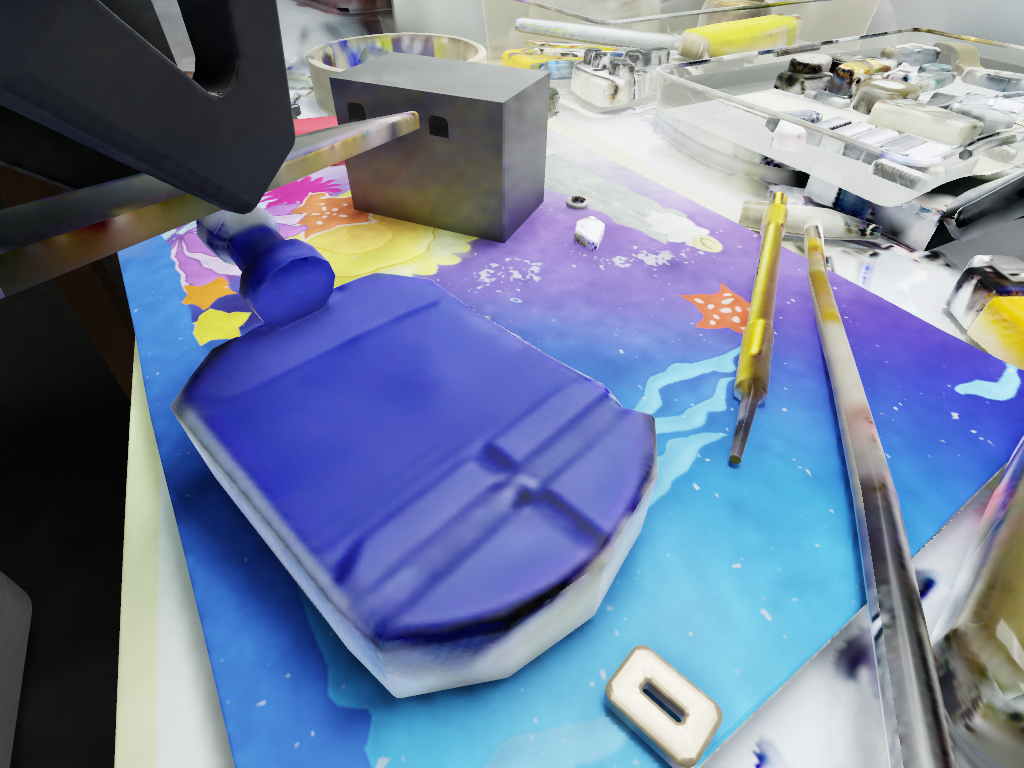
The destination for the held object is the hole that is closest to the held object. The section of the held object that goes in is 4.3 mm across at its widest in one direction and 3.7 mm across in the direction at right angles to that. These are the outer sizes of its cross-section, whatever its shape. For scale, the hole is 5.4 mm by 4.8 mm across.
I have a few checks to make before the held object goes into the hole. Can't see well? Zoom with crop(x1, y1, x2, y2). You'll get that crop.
crop(330, 30, 470, 170)
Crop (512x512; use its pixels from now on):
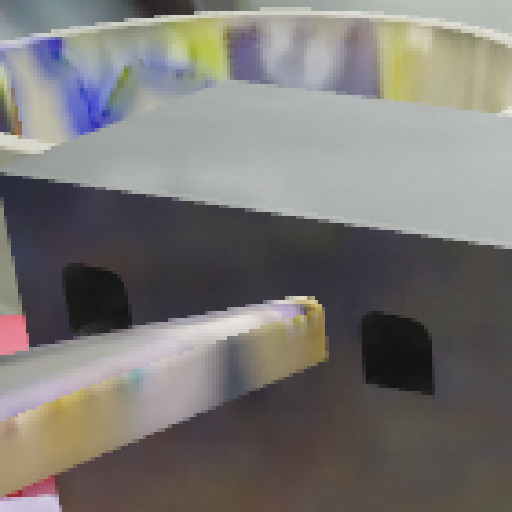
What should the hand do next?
Tilt the held object's back end 5° toward the bottom of the picture and 10° further from the camera, pivoting on its leading end. Twist it 2° clockwise, as seen from its back end. Shift the held object 3.8 mm toward the bottom of the picture and 3.1 mm further from the camera. Then slide it straight in.
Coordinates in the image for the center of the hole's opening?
[396, 352]
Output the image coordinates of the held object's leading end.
[313, 324]
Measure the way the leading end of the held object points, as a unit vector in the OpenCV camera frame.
[0.30, -0.52, 0.80]
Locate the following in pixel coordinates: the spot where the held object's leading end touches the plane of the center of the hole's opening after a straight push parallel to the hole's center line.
[401, 276]
